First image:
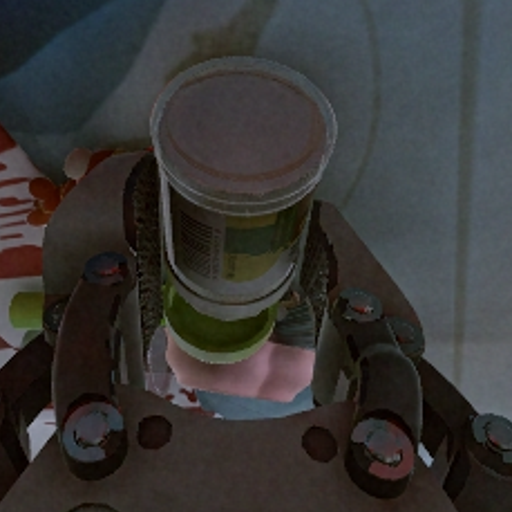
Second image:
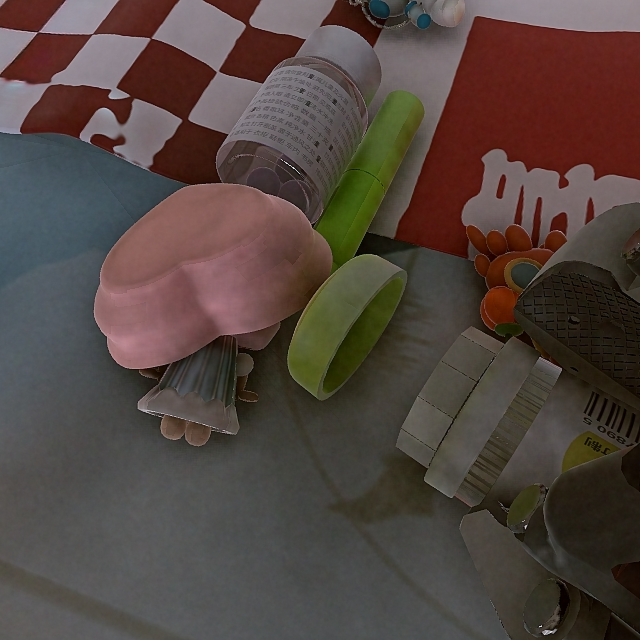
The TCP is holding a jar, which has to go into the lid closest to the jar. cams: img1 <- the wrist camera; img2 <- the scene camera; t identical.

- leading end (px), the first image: [228, 267]
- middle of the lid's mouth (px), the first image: [220, 297]
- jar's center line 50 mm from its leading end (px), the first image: [237, 179]
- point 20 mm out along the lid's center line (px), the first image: [223, 267]
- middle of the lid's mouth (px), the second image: [364, 336]
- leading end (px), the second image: [435, 388]
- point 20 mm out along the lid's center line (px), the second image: [424, 377]
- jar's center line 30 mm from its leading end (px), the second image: [544, 455]
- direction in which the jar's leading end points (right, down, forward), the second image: [-0.79, -0.49, 0.38]
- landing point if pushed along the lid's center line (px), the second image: [360, 338]
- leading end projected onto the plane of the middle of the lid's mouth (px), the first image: [225, 303]
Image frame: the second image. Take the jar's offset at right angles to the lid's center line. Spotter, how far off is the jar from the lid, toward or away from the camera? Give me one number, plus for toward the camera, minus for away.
+2.8 mm
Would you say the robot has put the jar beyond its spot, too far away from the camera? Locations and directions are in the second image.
No
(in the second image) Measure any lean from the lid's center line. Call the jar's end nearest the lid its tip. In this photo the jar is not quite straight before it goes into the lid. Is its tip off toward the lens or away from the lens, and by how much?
Away from the lens, 5°
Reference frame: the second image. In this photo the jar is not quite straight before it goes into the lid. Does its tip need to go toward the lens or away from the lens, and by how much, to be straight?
Toward the lens, 5°
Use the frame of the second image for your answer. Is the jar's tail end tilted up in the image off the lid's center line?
yes
